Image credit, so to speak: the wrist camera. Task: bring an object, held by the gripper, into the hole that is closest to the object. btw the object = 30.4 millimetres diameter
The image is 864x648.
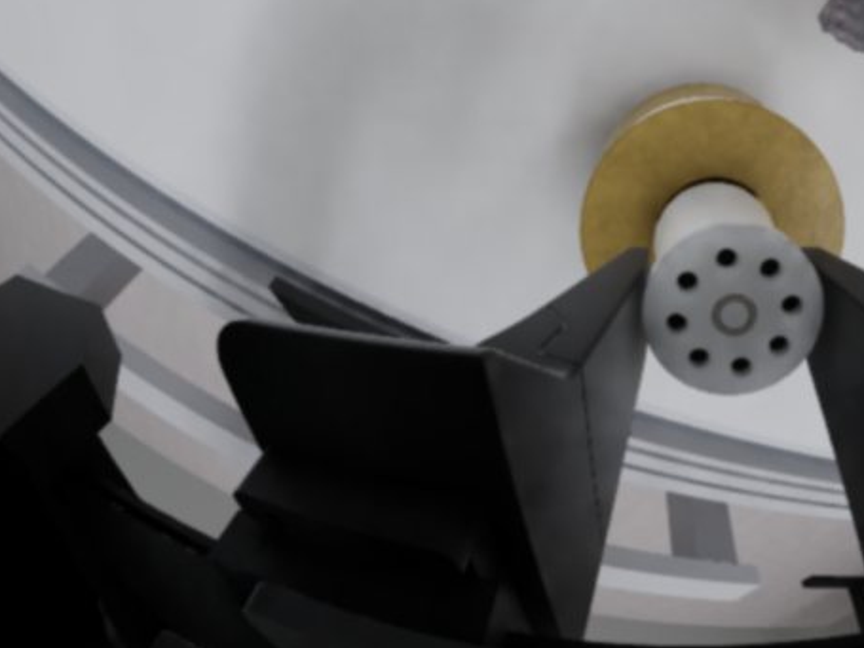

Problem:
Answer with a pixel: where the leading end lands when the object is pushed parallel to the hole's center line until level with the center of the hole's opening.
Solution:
(713, 237)
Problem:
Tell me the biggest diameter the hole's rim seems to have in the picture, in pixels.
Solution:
119 px
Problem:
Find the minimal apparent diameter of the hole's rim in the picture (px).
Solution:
113 px
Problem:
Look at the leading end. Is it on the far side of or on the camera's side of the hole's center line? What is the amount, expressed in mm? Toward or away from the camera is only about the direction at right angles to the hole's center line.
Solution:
Far side, 0.4 mm
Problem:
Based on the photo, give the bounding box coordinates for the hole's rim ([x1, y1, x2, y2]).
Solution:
[654, 177, 772, 291]
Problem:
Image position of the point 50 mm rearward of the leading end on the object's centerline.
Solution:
(731, 304)
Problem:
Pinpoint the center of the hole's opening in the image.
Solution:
(714, 235)
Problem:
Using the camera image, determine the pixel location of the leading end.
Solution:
(714, 240)
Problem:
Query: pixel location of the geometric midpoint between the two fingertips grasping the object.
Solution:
(718, 273)
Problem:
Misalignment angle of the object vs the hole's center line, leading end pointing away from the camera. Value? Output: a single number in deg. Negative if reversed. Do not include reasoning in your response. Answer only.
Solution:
3
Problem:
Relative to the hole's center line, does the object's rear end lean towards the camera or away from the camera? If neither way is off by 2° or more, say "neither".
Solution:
Towards
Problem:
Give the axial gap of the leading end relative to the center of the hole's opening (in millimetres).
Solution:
3.1 mm
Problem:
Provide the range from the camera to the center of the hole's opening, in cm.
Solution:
14.5 cm
